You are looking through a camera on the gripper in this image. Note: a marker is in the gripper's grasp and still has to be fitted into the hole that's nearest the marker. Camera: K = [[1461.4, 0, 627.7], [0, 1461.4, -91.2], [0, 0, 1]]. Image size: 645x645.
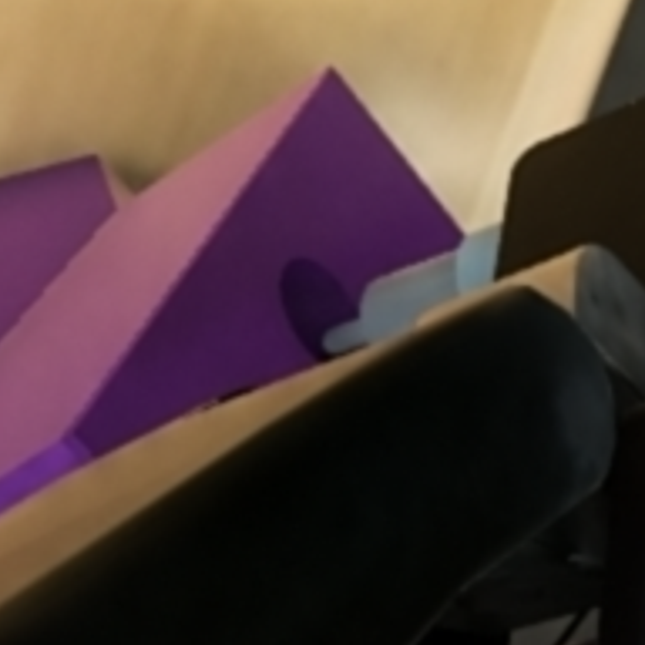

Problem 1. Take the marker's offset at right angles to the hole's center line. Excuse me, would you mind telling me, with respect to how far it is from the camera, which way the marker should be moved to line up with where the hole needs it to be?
Farther from the camera
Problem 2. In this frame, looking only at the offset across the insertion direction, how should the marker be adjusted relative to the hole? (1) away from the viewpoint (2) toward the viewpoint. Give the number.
1
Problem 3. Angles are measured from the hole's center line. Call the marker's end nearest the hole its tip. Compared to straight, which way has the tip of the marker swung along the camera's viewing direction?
Away from the camera
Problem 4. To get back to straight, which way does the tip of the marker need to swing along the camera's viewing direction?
Toward the camera
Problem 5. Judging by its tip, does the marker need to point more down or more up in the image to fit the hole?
down
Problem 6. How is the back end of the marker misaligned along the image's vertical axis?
Tilted down
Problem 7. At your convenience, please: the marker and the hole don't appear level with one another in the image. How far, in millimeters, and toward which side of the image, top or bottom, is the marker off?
Toward the bottom, 2.9 mm
